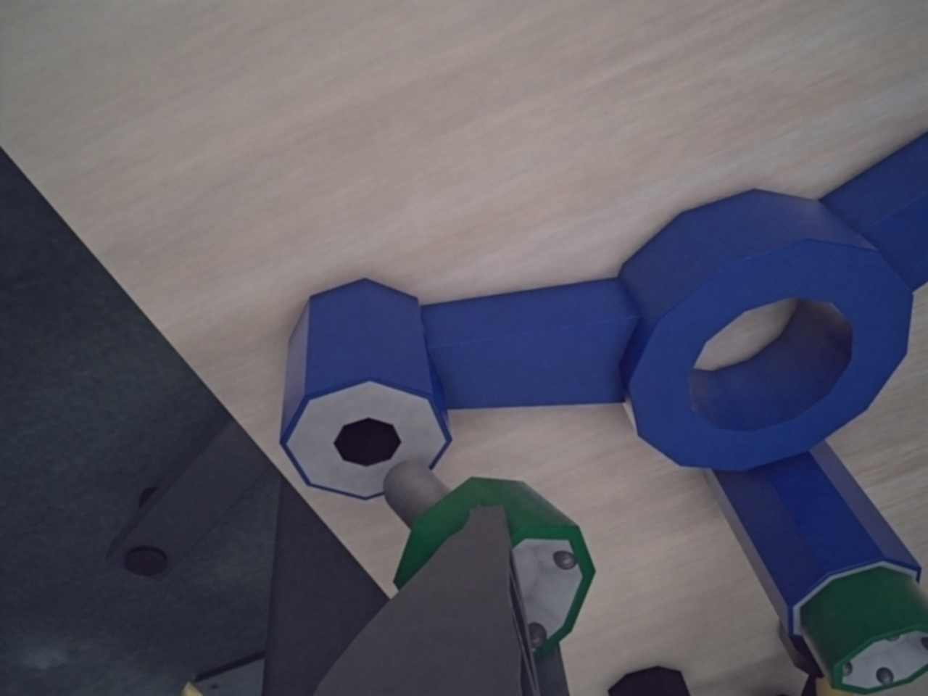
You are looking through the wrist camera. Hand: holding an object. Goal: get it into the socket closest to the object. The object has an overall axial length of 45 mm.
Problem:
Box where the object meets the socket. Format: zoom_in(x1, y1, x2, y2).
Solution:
zoom_in(290, 360, 500, 570)
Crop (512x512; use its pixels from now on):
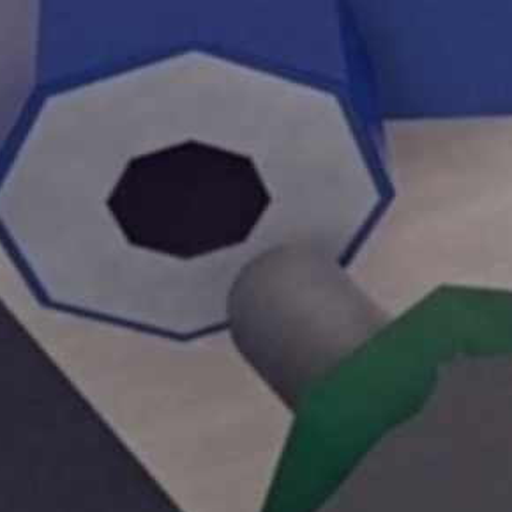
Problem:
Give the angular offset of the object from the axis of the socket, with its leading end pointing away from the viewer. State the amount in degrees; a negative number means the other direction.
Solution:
14
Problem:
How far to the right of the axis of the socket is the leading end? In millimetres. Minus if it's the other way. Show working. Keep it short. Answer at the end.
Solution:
Leading end at (273, 293), socket at (188, 201)
Gap along the axis ≈ 10.8 mm
Pushed straight in, it lands at (265, 208)
Its miss has a component of 76.5 px to the right
Scale that way ≈ 10.79 px/mm
Offset = 76.5 / 10.79 = 7.1 mm
Final answer: 7.1
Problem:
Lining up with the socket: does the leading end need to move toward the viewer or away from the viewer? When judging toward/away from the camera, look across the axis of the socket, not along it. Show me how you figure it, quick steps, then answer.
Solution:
Leading end at (273, 293), socket at (188, 201)
Gap along the axis ≈ 10.8 mm
Pushed straight in, it lands at (265, 208)
Its miss has a component of 13.4 px away from the viewer
Scale that way ≈ 7.8 px/mm
Offset = 13.4 / 7.8 = 1.7 mm
Final answer: toward
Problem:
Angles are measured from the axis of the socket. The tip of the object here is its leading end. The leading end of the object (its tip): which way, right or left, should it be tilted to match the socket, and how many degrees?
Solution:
Right, 23°
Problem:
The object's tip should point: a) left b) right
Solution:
b
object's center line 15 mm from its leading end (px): (356, 378)
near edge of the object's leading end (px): (265, 244)
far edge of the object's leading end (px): (281, 340)
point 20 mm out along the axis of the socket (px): (196, 367)
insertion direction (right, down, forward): [-0.13, -0.59, 0.79]
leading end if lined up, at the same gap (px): (192, 286)
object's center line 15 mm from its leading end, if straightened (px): (286, 427)
